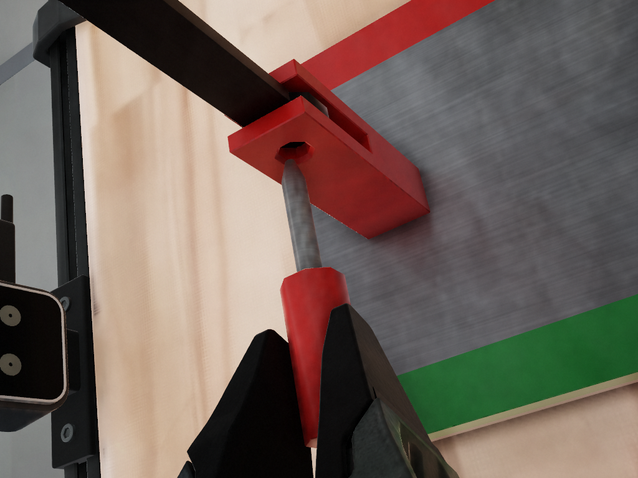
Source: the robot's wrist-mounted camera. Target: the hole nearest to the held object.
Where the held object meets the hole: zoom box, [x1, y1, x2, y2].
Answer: [180, 120, 350, 290]
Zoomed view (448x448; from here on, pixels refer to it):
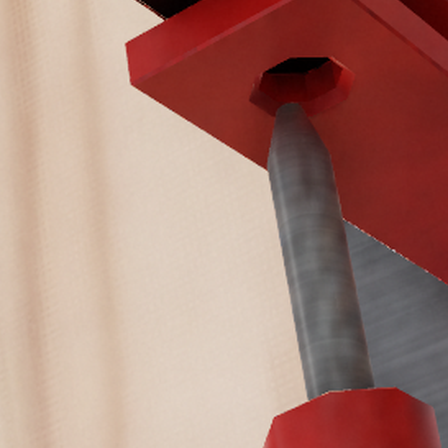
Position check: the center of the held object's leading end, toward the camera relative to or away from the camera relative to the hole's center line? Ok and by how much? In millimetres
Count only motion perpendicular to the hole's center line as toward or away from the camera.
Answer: away, 2.3 mm
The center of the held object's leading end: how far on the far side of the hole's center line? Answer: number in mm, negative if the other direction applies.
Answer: 2.3
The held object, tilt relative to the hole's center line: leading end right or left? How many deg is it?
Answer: 0°
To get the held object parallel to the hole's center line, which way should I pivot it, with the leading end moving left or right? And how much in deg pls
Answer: 0°
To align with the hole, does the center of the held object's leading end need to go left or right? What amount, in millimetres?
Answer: right, 1.6 mm
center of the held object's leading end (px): (289, 108)
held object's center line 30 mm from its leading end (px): (341, 393)
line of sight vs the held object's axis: 56°
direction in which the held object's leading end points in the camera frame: [-0.17, -0.87, 0.46]
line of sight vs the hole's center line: 56°
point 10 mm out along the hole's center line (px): (319, 178)
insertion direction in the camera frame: [-0.17, -0.88, 0.45]
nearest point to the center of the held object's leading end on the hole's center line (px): (303, 92)
